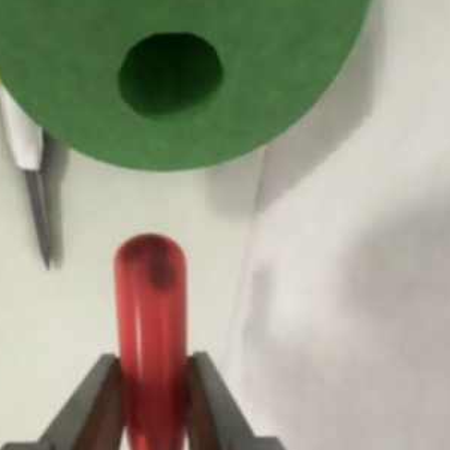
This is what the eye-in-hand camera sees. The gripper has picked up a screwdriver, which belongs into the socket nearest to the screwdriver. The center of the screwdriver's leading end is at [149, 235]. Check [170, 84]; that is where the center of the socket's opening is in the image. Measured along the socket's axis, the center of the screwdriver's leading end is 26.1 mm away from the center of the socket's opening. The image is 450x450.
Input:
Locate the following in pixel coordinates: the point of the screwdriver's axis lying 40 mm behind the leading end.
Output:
[154, 397]

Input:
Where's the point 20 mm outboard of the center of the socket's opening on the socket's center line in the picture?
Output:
[173, 197]

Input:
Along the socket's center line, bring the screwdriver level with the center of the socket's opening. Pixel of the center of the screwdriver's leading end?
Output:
[143, 104]

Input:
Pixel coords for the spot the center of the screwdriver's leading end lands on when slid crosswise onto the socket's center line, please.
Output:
[174, 228]

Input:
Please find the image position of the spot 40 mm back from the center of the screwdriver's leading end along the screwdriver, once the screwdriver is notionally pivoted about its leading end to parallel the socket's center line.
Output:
[156, 397]

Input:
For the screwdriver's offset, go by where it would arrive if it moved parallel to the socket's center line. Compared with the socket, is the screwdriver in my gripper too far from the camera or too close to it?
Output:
It's too far from the camera.

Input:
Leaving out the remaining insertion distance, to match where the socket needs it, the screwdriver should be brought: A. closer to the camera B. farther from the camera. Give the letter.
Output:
A

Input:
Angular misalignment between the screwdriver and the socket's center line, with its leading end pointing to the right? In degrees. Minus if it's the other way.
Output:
0.6
